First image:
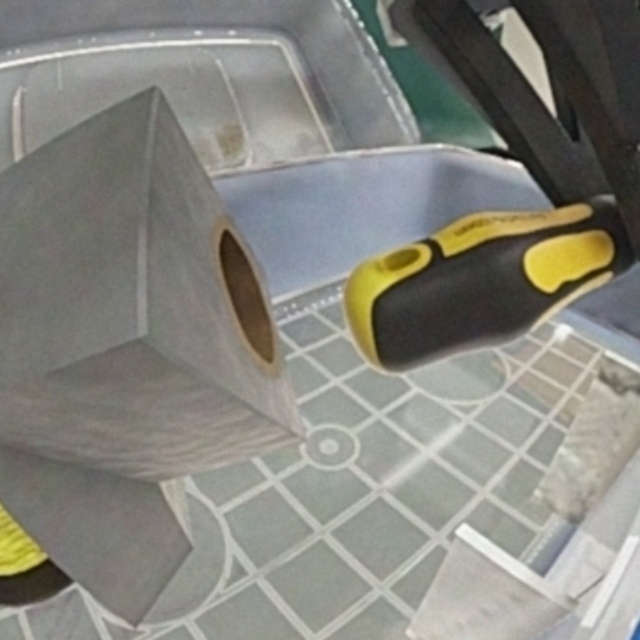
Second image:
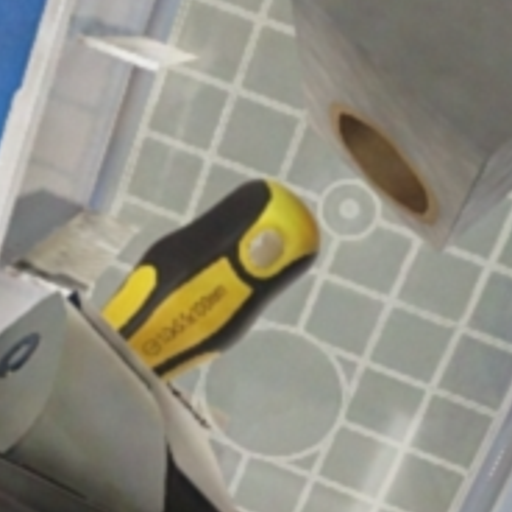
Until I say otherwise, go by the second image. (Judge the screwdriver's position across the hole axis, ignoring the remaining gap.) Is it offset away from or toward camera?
Away
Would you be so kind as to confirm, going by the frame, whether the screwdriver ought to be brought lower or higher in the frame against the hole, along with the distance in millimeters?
Lower, 4 mm
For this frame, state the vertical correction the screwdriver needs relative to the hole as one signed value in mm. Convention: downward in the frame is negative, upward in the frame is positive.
-4 mm
